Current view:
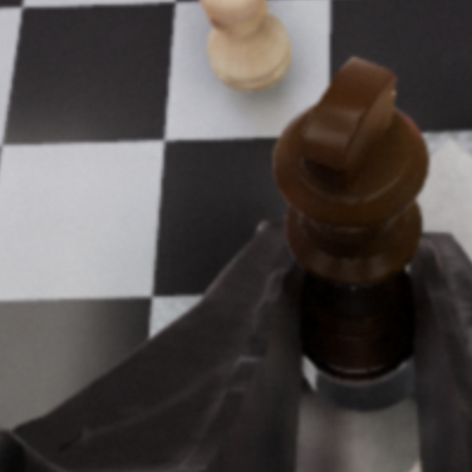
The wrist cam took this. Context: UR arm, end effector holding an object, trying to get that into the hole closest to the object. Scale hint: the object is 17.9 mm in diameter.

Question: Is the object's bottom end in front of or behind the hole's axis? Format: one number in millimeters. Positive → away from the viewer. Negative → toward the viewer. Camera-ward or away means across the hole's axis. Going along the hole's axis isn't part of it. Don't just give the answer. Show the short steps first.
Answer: Lower end at (358, 332), hole at (365, 346)
Gap along the axis ≈ 5.5 mm
Pushed straight in, it lands at (361, 342)
Its miss has a component of 4.6 px away from the viewer
Scale that way ≈ 6.49 px/mm
Offset = 4.6 / 6.49 = 0.7 mm
So: 0.7

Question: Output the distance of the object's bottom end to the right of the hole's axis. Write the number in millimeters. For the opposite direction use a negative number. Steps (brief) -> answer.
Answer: Lower end at (358, 332), hole at (365, 346)
Gap along the axis ≈ 5.5 mm
Pushed straight in, it lands at (361, 342)
Its miss has a component of 3.6 px to the left
Scale that way ≈ 6.74 px/mm
Offset = 3.6 / 6.74 = 0.5 mm
So: -0.5

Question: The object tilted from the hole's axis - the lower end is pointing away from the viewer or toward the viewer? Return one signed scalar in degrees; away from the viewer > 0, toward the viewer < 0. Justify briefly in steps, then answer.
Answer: If it were straight, the object would be seen about 17° from end-on
It's seen about 25° from end-on
Its top leans 25 - 17 = 8° away from the viewer, so its lower end points toward the viewer
So: -8

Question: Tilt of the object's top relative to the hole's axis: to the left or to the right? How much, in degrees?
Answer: Right, 5°

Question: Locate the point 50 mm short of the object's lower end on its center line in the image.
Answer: (349, 125)

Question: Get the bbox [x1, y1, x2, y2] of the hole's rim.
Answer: [300, 284, 431, 411]

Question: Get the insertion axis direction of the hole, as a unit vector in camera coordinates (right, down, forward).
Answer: [0.04, 0.38, 0.92]

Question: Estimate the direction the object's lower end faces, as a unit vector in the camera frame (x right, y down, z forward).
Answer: [-0.01, 0.51, 0.86]

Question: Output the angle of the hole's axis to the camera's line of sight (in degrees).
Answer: 16°

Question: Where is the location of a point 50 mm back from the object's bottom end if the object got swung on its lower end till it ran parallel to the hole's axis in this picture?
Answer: (322, 190)

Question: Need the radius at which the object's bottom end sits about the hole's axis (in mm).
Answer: 0.9 mm
